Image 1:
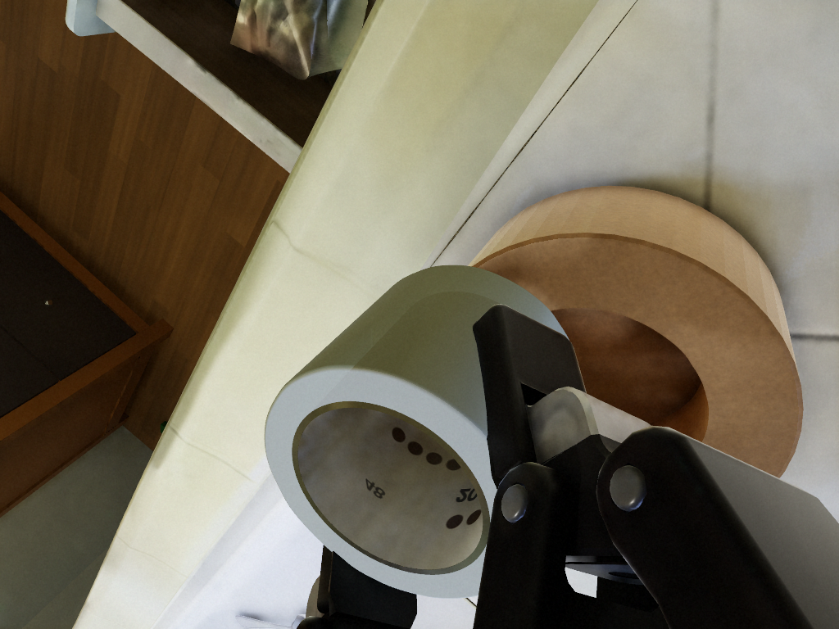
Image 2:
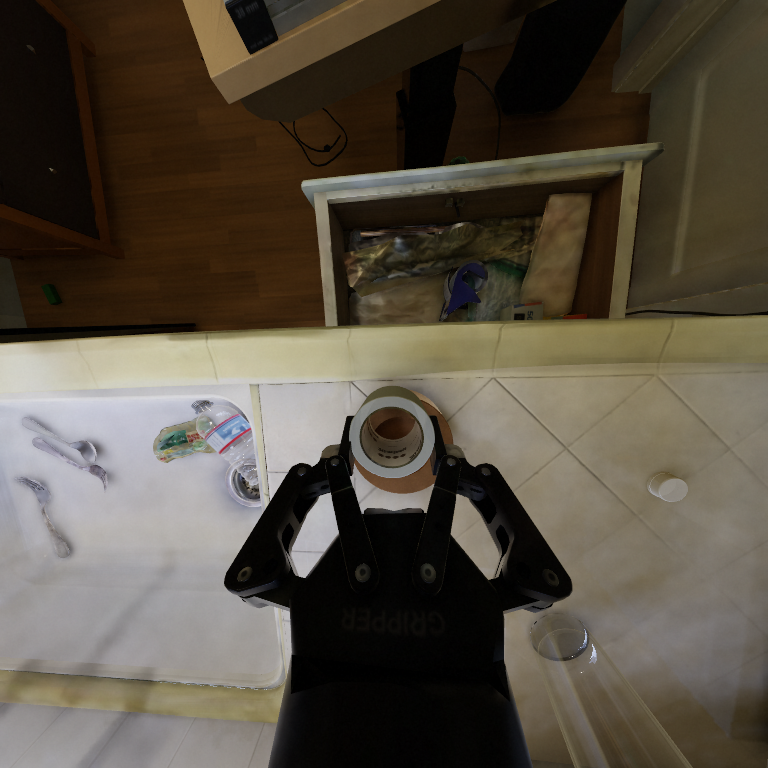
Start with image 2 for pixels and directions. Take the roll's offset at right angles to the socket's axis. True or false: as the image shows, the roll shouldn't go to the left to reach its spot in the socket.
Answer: True
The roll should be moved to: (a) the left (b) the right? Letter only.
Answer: b
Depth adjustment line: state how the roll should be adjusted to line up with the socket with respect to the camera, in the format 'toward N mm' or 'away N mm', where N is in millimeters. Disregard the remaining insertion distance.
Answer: away 31 mm
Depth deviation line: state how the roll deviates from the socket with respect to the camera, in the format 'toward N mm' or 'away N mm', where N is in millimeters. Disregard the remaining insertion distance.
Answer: toward 31 mm
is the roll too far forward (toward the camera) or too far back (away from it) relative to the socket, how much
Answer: too far forward, 31 mm
